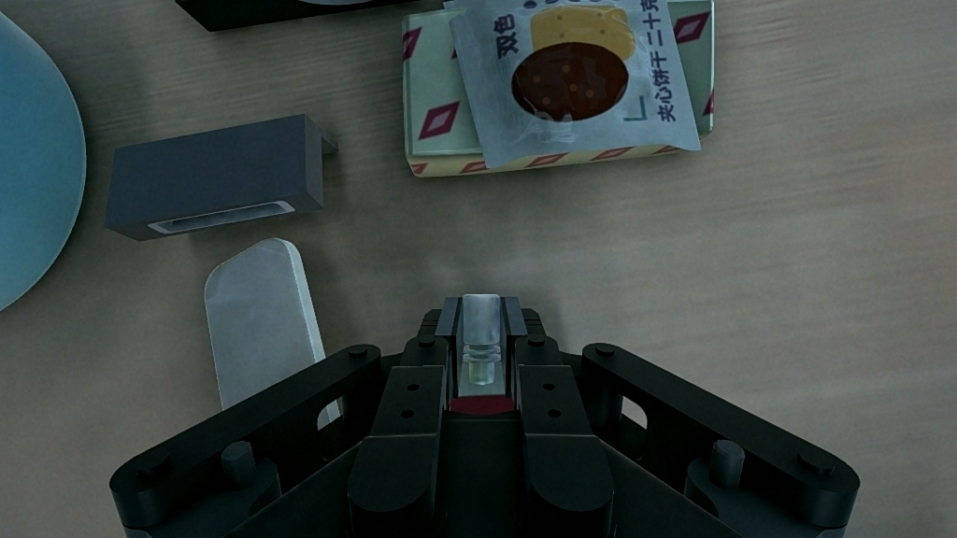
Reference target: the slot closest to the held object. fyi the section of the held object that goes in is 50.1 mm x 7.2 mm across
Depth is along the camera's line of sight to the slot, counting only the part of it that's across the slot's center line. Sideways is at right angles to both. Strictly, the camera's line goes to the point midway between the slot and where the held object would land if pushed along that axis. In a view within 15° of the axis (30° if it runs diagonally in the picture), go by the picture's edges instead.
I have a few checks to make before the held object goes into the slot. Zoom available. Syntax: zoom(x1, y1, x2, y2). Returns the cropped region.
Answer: zoom(110, 170, 380, 440)
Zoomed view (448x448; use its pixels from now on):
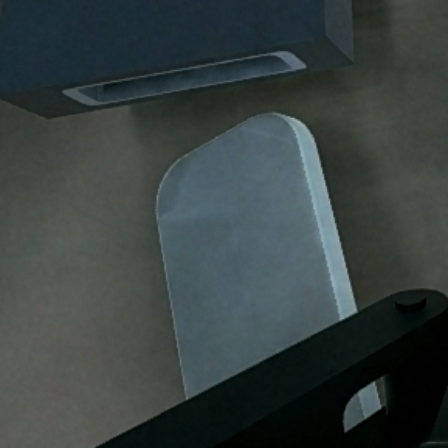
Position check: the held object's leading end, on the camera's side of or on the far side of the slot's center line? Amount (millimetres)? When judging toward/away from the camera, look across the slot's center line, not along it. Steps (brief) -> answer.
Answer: Leading end at (225, 138), slot at (185, 79)
Gap along the axis ≈ 9.9 mm
Pushed straight in, it lands at (226, 105)
Its miss has a component of 23.1 px away from the camera
Scale that way ≈ 1.6 px/mm
Offset = 23.1 / 1.6 = 14.4 mm
Answer: far side, 14.4 mm
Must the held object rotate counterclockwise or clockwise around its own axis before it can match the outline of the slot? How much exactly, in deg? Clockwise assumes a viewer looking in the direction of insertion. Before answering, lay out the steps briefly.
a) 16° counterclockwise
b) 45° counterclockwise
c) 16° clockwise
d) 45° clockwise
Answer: Across its leading end, its midline runs from (176, 166) to (276, 109)
Matched to the slot, that would run from (162, 161) to (288, 115)
So it's rolled about 16° counterclockwise
Answer: c
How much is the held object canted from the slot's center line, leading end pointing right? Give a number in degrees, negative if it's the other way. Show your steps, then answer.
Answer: Leading end at (225, 138)
50 mm back along its center line: (261, 313)
If it were straight, that would be at (220, 323)
The difference has a component of 39.5 px right
At about 4.55 px/mm, that's 39.5 / 4.55 = 8.7 mm
Its rear end leans asin(8.7 / 50) = 10° that way, so its leading end points left
Answer: -10
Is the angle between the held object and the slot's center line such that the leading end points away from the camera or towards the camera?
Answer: away
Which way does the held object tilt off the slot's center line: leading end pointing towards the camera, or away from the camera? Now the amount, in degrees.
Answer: away, 6°
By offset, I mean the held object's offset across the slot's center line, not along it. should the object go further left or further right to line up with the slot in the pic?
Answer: further left
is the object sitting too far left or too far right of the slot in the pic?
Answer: too far right
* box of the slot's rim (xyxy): [72, 53, 294, 103]
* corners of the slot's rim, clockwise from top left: (72, 89), (275, 53), (294, 69), (101, 103)
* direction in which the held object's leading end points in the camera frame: [-0.35, -0.89, 0.29]
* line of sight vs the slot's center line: 64°
